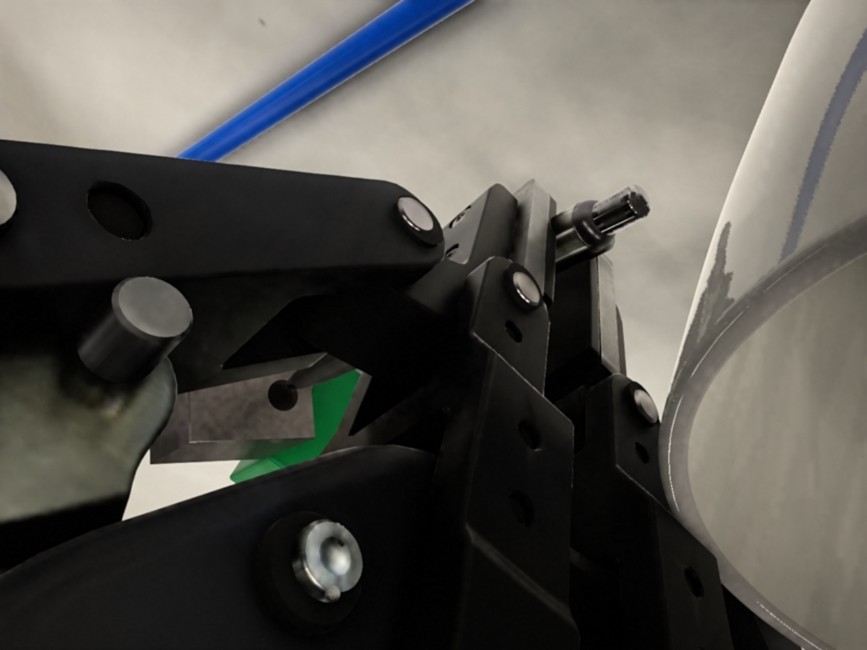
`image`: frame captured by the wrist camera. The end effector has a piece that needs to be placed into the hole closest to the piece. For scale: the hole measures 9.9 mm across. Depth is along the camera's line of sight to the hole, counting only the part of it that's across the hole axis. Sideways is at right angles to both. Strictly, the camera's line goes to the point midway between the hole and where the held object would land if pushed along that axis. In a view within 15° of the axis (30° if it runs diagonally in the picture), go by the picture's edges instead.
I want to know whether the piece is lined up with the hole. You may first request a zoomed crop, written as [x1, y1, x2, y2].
[250, 330, 350, 430]
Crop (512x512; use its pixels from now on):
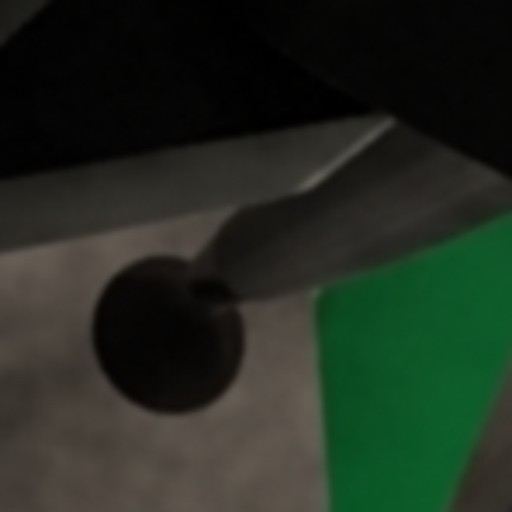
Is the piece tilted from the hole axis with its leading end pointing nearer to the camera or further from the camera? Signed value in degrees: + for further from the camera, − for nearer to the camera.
1
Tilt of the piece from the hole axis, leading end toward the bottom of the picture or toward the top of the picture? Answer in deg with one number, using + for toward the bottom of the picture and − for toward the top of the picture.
-1
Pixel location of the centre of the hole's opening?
(169, 334)
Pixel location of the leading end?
(209, 280)
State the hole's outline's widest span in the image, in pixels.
163
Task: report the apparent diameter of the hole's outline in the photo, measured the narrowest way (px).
149
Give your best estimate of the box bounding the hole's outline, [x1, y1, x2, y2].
[91, 255, 245, 415]
